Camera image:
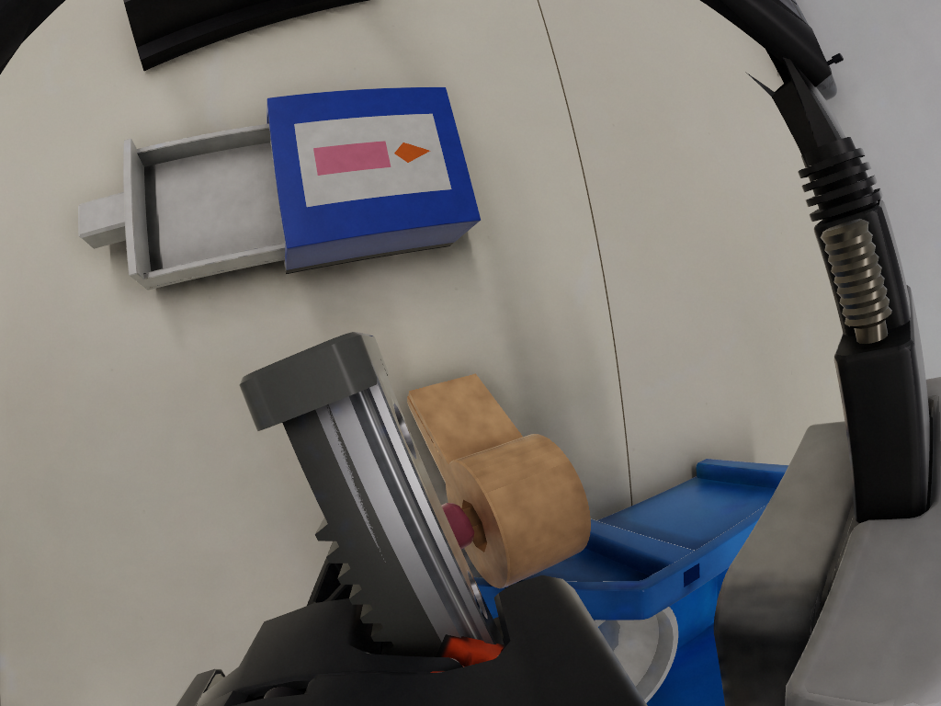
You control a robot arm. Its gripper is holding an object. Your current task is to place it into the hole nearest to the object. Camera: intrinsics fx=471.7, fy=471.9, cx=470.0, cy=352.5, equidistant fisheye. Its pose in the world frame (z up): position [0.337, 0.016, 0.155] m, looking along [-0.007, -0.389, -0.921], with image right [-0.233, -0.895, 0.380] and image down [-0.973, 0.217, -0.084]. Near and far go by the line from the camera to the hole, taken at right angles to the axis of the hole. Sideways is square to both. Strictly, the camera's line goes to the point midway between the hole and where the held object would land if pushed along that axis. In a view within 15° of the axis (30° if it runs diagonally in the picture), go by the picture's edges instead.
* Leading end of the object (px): [463, 520]
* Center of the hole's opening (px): [473, 526]
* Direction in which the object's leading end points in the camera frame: [0.83, -0.35, 0.44]
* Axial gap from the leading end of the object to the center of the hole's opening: 2.7 mm
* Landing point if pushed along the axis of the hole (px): [471, 517]
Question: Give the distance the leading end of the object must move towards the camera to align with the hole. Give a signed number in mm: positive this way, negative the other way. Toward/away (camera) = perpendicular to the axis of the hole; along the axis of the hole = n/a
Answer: -1.5
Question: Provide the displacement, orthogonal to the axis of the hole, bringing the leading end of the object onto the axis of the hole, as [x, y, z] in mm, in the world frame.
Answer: [-2.9, 0.0, -0.4]
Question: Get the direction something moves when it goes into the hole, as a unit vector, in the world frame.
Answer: [0.00, -1.00, 0.00]
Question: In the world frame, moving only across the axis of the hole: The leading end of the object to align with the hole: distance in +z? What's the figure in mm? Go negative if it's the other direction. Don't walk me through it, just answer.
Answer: -0.4
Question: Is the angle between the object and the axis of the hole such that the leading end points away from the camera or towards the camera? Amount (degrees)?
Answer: 0°
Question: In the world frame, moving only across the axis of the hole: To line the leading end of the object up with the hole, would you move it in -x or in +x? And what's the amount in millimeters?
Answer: -x, 2.9 mm
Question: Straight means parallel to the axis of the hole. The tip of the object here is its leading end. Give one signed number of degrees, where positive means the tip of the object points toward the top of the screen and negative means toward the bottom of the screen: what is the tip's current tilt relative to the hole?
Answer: 9
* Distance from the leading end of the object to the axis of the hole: 3.0 mm
